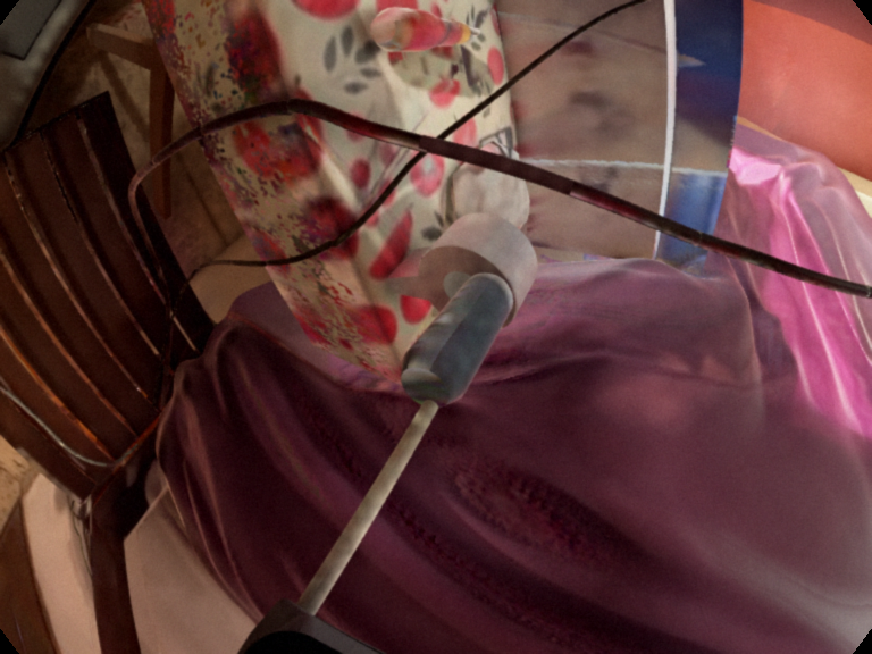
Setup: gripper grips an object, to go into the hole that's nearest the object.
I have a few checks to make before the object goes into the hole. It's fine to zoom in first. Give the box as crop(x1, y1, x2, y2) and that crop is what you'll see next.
crop(400, 160, 650, 410)
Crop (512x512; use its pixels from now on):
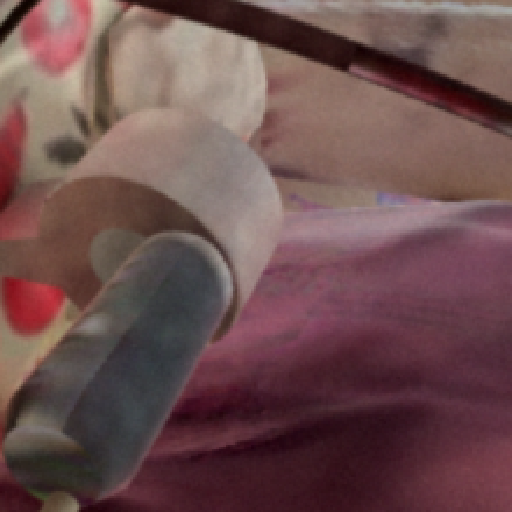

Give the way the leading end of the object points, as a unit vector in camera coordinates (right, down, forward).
[0.41, -0.54, 0.73]

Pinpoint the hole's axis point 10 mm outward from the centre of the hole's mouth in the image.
(113, 298)

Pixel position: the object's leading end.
(188, 270)

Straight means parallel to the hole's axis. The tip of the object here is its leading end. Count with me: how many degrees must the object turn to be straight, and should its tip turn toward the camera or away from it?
14 degrees, toward the camera.

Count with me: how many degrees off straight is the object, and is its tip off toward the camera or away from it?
14 degrees, away from the camera.

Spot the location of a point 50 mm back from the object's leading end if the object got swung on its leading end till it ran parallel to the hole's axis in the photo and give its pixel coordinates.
(67, 452)

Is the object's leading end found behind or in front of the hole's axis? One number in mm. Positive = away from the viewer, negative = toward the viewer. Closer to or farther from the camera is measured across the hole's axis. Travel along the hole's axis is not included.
-15.9

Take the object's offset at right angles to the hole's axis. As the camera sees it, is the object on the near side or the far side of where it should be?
the near side

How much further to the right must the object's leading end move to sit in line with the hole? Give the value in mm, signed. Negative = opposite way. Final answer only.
-9.7

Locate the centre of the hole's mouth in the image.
(133, 270)
